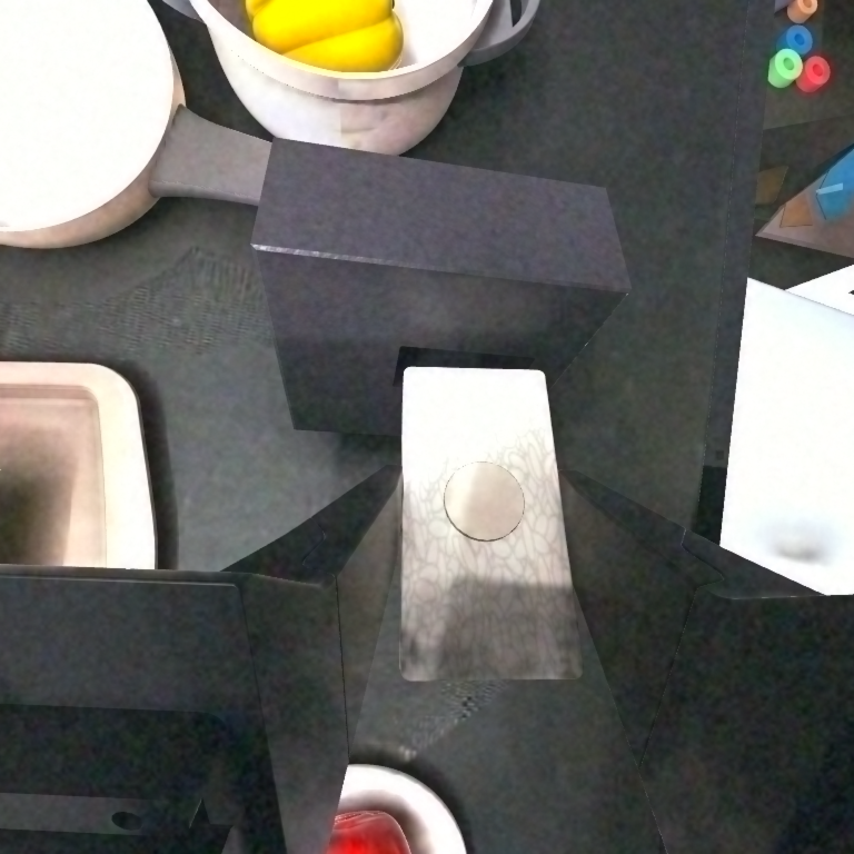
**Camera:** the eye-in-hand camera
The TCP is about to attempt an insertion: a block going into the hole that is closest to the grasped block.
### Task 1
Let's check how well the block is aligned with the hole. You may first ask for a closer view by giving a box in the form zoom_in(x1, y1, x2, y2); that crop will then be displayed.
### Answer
zoom_in(220, 340, 690, 810)
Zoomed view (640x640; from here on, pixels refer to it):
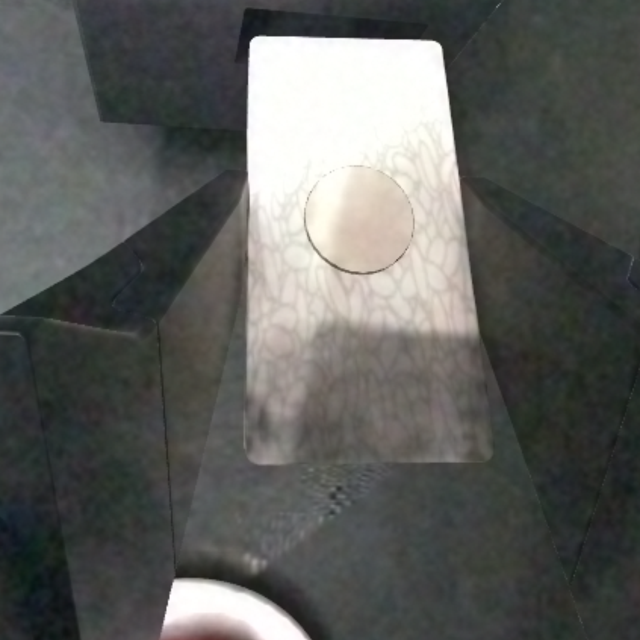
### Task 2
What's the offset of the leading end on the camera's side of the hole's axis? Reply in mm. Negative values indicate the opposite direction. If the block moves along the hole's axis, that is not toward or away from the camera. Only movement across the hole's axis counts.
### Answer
3.7
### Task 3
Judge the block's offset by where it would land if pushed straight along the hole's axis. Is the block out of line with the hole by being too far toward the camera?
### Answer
Yes
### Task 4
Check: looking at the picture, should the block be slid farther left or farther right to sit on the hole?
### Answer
Farther left
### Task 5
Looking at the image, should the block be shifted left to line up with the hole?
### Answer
Yes
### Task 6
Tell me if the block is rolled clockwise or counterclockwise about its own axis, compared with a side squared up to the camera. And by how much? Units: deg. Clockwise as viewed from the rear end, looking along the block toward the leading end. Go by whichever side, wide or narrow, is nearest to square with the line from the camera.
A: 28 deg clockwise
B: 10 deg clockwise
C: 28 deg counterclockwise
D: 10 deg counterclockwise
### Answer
B
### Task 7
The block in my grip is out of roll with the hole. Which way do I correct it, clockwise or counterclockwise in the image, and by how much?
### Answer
Clockwise, by 5°.
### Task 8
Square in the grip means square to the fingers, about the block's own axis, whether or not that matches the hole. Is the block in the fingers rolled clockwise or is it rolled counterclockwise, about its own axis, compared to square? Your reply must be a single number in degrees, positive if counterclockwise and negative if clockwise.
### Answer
-4
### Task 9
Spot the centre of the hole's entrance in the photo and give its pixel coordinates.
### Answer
[326, 44]
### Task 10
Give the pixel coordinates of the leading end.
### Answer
[338, 63]
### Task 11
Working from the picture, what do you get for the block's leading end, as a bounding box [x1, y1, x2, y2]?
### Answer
[248, 33, 441, 89]
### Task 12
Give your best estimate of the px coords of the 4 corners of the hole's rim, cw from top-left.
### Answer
[245, 7], [429, 24], [394, 75], [234, 63]
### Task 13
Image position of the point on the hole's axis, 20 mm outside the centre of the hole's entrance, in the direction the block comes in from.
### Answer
[330, 130]
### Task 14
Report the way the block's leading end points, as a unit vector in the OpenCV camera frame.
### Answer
[-0.01, -0.91, 0.42]
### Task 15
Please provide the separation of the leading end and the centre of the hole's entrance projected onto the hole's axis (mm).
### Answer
6.9 mm
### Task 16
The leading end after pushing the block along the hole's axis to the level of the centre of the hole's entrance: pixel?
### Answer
[337, 34]
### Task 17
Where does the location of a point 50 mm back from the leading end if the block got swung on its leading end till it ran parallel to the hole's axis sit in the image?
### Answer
[352, 320]
